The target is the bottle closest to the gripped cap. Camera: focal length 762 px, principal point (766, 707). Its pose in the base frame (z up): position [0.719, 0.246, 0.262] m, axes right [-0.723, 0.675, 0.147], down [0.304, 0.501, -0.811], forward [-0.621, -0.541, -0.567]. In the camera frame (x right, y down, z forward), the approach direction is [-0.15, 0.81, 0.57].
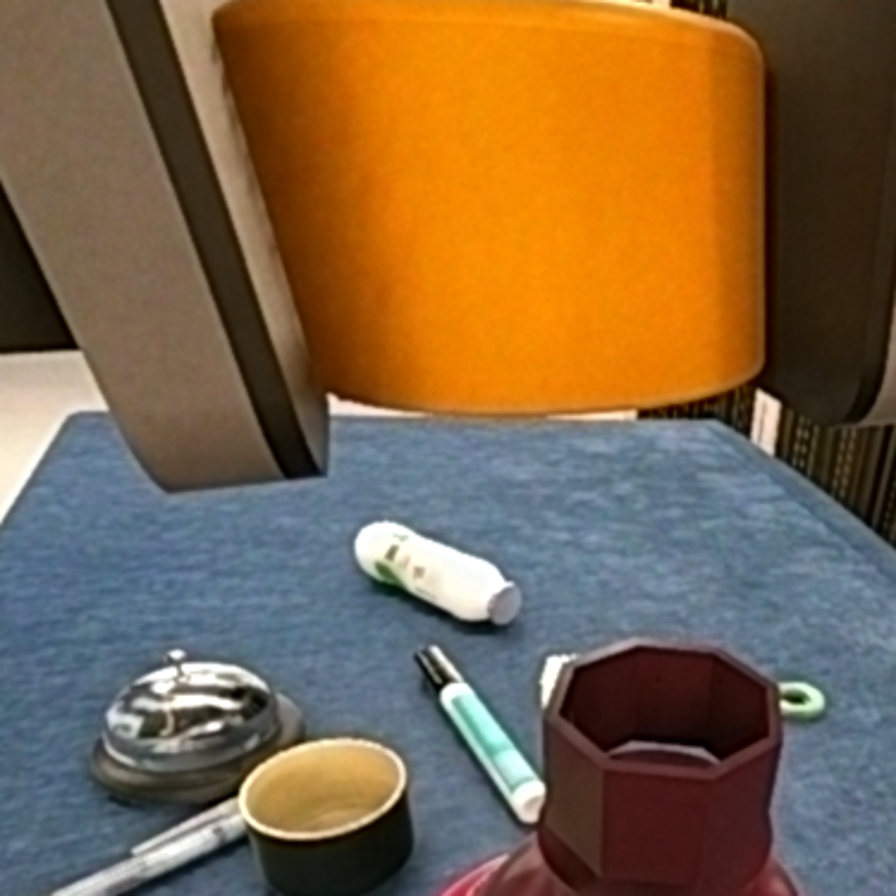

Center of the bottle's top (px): (668, 700)
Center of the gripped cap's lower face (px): (549, 363)
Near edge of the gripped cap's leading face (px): (523, 420)
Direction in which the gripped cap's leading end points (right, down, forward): [-0.02, 0.82, 0.57]
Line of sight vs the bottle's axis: 55°
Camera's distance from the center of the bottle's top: 7.8 cm
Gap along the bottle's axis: 31.6 mm
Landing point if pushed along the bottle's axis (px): (554, 720)
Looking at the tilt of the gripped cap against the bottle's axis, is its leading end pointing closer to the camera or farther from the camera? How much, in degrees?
1° closer
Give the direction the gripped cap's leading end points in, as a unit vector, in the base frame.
[-0.09, 0.09, -0.99]
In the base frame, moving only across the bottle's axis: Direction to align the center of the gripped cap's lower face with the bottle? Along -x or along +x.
-x
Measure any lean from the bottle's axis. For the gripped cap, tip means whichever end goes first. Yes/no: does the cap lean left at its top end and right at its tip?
yes
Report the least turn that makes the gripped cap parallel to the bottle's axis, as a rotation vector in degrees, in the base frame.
[-5, -5, 0]
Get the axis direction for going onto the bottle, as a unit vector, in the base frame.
[0.00, 0.00, -1.00]
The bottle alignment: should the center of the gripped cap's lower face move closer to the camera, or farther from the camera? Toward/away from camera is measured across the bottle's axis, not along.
Farther
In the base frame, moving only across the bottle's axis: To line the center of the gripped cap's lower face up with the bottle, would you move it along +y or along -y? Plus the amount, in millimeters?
2.9 mm +y
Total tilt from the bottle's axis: 7°
